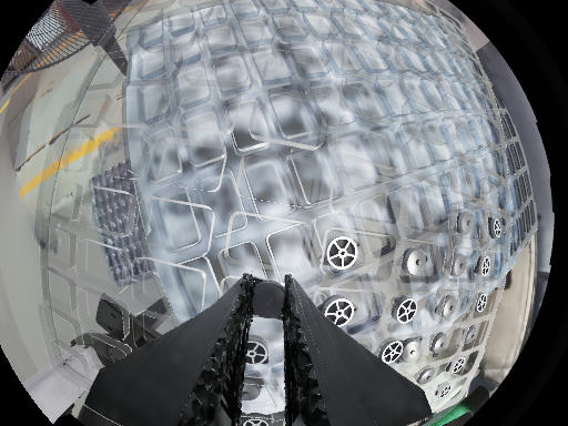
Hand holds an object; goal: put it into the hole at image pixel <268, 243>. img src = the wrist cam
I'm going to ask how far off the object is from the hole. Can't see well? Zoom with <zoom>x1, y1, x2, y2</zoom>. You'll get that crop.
<zoom>190, 170, 430, 410</zoom>
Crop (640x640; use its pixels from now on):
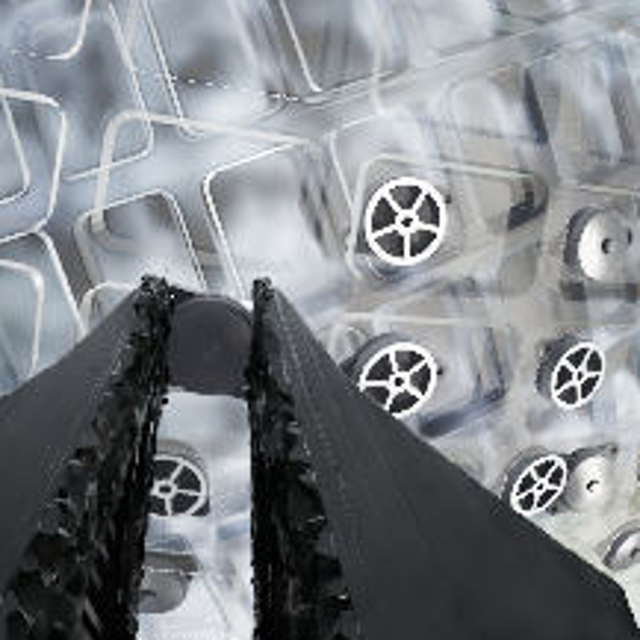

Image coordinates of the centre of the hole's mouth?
[209, 195]

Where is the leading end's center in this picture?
[209, 340]

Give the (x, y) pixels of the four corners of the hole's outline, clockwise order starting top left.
[107, 104], [332, 141], [309, 280], [85, 247]

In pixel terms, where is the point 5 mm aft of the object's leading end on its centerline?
[208, 349]

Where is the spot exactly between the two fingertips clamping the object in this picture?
[210, 308]

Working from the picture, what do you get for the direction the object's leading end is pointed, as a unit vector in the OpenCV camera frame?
[-0.05, 0.09, 0.99]

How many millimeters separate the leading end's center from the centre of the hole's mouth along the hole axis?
Hard to tell when looking along the axis: about 0 to 7 mm. A look from the side would settle it.

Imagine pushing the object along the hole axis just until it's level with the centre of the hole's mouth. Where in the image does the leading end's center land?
[209, 338]

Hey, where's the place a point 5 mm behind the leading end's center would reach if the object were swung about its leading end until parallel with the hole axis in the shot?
[210, 349]

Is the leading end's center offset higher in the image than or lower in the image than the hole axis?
Lower

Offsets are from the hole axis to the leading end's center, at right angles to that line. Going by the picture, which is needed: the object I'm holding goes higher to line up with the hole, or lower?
higher
